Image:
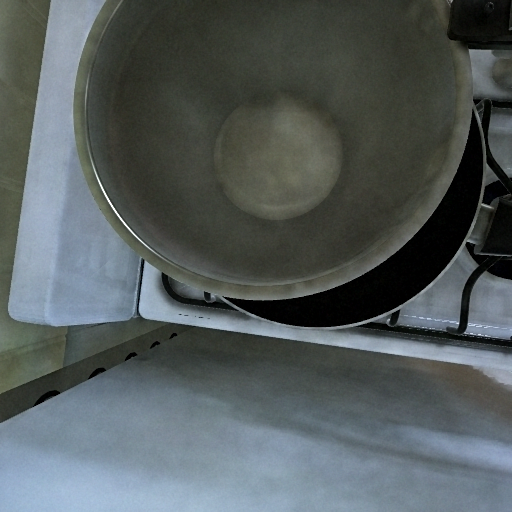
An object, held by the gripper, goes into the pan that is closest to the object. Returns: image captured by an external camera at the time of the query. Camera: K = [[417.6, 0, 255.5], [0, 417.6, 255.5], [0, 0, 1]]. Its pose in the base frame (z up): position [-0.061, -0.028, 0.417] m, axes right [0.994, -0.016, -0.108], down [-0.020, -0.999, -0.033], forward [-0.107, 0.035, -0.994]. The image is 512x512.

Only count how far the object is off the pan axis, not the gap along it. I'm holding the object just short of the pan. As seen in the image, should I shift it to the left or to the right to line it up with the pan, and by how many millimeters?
To the right, 29.9 mm
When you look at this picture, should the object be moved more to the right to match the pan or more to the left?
right
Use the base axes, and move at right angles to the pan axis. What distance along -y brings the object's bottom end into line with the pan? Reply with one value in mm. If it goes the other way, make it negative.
+8.2
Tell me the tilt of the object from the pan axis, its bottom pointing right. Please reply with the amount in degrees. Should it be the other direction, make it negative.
+1
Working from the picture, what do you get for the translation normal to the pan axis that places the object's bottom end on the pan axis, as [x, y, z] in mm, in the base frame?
[29.8, -8.2, 0.0]
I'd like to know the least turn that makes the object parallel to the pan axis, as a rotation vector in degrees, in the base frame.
[0, 1, 0]
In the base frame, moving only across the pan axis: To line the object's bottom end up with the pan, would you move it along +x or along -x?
+x
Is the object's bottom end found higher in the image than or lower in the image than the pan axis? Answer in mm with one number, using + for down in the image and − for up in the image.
-7.7
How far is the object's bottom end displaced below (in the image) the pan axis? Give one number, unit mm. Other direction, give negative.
-7.7
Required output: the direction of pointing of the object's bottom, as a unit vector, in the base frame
[0.02, 0.00, -1.00]
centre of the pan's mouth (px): (314,166)
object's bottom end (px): (277,156)
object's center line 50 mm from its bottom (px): (271,136)
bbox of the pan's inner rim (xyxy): [159, 9, 482, 327]
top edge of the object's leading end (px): (277,89)
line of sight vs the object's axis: 16°
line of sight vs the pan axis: 14°
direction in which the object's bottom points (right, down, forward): [0.13, 0.03, 0.99]
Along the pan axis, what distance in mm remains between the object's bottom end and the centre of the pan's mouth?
Hard to tell when looking along the axis: probably 0 to 36 mm. A side view would settle it.
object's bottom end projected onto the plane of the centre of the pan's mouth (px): (277,157)
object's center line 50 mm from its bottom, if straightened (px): (273,136)
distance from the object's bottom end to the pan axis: 30.9 mm
